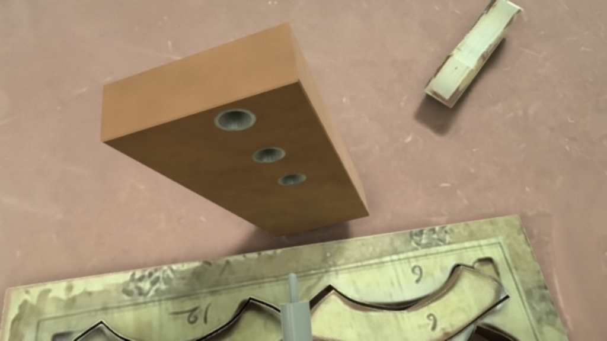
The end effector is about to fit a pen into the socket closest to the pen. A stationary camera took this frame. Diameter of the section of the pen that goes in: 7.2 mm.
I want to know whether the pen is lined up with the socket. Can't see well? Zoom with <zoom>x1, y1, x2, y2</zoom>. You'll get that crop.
<zoom>110, 41, 410, 341</zoom>
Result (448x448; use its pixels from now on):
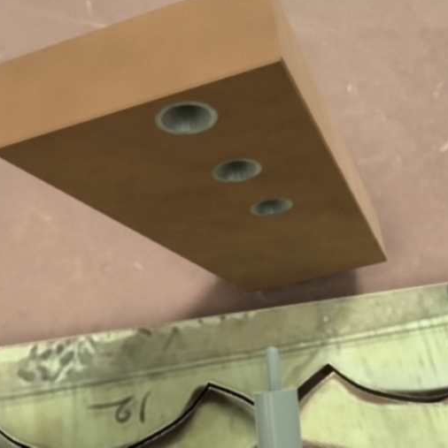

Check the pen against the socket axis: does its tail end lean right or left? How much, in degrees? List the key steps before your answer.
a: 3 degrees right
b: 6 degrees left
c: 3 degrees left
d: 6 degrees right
Leading end at x=271, y=346
10 mm back along its center line: x=276, y=408
If it were straight, that would be at x=280, y=408
The difference has a component of 3.6 px left
At about 6.14 px/mm, that's 3.6 / 6.14 = 0.6 mm
Its tail end leans asin(0.6 / 10) = 3° that way, so its leading end points right
Answer: c

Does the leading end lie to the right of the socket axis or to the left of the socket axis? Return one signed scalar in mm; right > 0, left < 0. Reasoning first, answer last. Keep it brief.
Leading end at x=271, y=346, socket at x=236, y=170
Gap along the axis ≈ 34.6 mm
Pushed straight in, it lands at x=245, y=164
Its miss has a component of 9.8 px right
Scale that way ≈ 5.17 px/mm
Offset = 9.8 / 5.17 = 1.9 mm
Answer: +1.9

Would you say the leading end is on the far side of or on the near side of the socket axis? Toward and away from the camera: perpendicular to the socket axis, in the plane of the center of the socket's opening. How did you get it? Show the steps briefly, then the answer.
Leading end at x=271, y=346, socket at x=236, y=170
Gap along the axis ≈ 34.6 mm
Pushed straight in, it lands at x=245, y=164
Its miss has a component of 4.5 px to the near side
Scale that way ≈ 2.29 px/mm
Offset = 4.5 / 2.29 = 2.0 mm
Answer: near side

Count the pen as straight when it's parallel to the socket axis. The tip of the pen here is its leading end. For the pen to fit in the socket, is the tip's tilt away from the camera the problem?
No

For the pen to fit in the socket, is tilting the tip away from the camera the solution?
Yes

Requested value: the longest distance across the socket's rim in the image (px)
41

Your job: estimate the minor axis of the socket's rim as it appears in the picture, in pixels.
18

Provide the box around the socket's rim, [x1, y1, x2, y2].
[215, 161, 256, 179]

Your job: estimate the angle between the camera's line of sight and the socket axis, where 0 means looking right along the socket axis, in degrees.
64

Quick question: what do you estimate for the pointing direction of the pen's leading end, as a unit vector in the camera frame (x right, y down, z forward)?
[-0.09, -0.96, 0.25]

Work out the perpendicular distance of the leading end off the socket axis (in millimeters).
2.7
